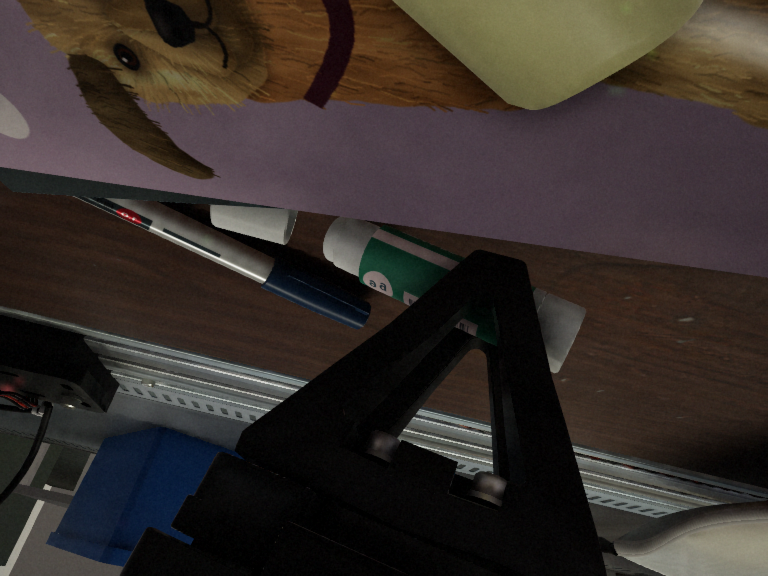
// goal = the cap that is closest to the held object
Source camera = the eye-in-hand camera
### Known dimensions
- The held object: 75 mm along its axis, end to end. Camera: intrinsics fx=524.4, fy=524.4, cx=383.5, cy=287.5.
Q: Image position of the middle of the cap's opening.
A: (293, 212)

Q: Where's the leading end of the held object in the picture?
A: (335, 236)

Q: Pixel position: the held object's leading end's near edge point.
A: (325, 232)

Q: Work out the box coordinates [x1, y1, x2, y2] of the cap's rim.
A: [285, 184, 301, 240]

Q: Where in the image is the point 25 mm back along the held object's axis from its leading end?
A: (405, 268)

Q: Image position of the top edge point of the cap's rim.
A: (300, 184)

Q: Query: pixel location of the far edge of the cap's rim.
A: (296, 214)

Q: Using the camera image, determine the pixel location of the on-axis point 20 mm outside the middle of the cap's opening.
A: (360, 230)

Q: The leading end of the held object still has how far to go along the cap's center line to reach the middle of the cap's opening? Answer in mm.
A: 13 mm

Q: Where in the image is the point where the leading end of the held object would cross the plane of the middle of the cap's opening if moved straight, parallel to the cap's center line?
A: (294, 225)

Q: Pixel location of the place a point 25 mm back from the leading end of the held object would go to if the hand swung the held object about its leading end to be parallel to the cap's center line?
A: (412, 257)

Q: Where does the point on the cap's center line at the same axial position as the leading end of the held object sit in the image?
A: (337, 224)

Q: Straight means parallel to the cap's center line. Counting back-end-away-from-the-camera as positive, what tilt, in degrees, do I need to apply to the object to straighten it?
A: 23 degrees

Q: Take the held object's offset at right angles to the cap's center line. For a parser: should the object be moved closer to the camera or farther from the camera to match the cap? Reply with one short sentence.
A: It should be moved closer to the camera.

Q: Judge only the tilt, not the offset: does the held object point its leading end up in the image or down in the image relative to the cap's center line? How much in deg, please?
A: 8° up

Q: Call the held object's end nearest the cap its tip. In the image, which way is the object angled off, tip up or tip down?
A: Tip up
